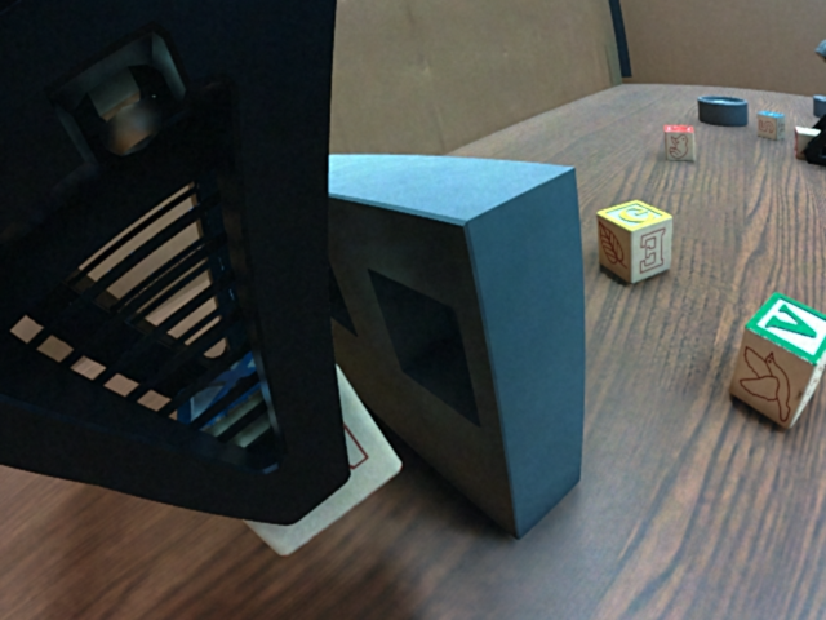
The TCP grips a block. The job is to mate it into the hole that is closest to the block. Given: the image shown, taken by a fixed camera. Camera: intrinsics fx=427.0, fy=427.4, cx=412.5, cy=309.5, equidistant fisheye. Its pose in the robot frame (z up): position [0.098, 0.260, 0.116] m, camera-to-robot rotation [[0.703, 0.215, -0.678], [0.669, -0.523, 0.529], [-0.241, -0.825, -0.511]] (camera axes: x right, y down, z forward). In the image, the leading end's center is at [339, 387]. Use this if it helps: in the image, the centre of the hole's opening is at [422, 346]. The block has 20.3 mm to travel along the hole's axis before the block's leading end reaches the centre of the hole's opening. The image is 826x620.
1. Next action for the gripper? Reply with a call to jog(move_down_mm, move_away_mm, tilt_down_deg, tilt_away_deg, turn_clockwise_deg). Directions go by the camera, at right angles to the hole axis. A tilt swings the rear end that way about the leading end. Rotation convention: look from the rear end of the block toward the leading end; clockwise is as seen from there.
jog(2.2, 0.8, -4, -3, 13)

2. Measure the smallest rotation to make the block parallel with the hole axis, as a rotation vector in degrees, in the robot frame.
[-5, 1, 0]

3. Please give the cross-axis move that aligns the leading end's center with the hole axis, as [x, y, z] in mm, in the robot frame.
[0.7, -0.1, -2.2]

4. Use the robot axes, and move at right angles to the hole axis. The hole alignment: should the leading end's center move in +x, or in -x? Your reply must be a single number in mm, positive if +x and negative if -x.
1
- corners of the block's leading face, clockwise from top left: [284, 316], [324, 341], [407, 468], [349, 416]
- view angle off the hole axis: 68°
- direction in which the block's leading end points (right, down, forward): [0.76, -0.54, 0.35]
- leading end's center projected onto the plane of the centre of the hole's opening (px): [418, 337]
